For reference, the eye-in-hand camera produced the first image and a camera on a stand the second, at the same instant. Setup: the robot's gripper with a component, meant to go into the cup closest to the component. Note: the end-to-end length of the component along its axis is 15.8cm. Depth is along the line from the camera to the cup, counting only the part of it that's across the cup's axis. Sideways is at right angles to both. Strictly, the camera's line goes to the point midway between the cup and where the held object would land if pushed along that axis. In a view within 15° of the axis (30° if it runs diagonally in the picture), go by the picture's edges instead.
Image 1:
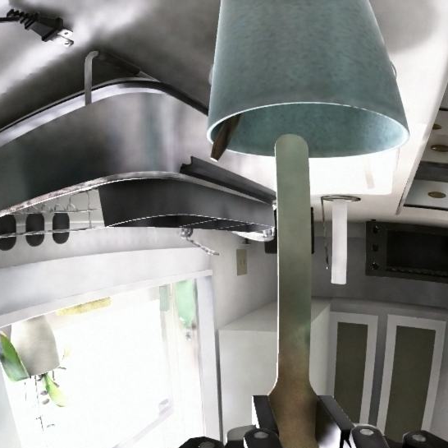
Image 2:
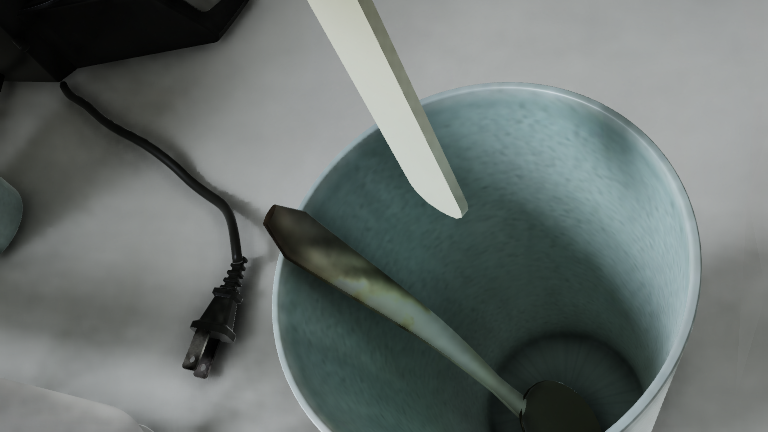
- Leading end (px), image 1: (290, 134)
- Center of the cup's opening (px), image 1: (308, 136)
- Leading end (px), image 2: (446, 208)
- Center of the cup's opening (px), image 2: (463, 259)
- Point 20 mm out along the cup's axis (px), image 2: (433, 215)
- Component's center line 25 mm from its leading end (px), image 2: (409, 137)
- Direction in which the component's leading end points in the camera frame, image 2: [0.34, 0.52, 0.79]
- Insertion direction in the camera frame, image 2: [0.36, 0.46, 0.81]
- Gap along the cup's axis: 2.0 mm
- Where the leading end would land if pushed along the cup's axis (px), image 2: (448, 213)
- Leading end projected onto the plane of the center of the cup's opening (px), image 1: (290, 130)

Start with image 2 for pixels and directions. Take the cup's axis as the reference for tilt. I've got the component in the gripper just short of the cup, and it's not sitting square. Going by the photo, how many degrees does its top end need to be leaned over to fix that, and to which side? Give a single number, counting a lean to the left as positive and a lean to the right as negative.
3°

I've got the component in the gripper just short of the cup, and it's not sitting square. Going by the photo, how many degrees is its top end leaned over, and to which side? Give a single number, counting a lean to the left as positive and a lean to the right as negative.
-3°

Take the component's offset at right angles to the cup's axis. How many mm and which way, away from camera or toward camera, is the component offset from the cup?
11.5 mm away from the camera.

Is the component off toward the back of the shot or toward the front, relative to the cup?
Toward the back

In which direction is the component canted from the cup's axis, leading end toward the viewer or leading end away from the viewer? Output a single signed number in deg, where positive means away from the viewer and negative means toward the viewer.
-3

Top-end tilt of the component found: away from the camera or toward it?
The top end is tilted 3° away from the camera.

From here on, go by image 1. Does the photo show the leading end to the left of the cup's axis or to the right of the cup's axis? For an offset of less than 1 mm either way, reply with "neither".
Left

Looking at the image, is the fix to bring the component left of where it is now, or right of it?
The fix is to bring it right.

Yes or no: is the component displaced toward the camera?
Yes

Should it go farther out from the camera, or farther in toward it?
Farther out from the camera, 9.1 mm.
